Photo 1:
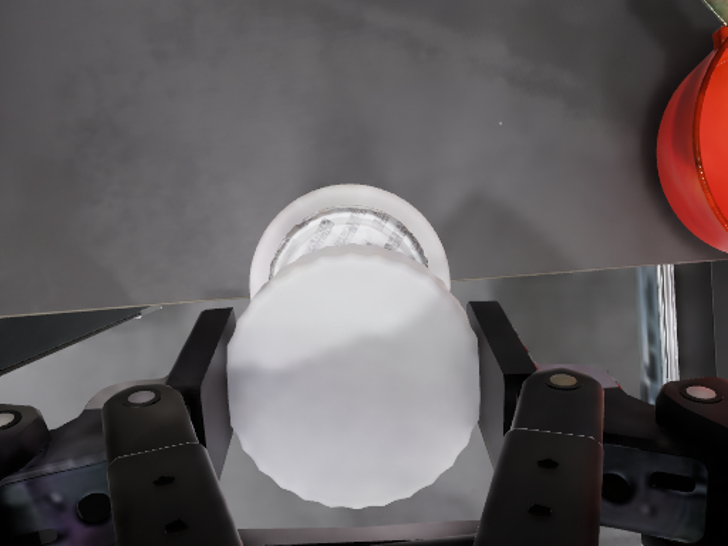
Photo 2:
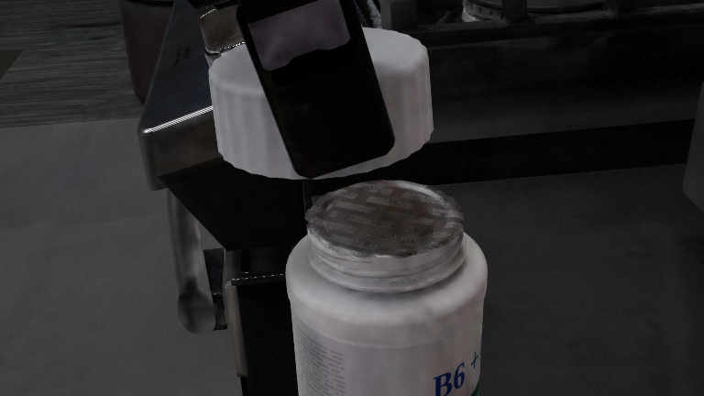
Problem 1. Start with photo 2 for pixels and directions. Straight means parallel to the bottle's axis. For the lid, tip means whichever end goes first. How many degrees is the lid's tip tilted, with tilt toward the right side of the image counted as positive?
2.8°
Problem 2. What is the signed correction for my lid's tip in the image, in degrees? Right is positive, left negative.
-2.8°
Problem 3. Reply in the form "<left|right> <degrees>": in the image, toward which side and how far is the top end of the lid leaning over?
left 2.8
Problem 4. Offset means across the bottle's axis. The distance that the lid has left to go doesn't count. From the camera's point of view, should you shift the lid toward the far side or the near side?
The far side
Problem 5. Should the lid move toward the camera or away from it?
away
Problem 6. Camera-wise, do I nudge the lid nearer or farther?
farther
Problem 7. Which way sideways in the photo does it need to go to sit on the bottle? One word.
right
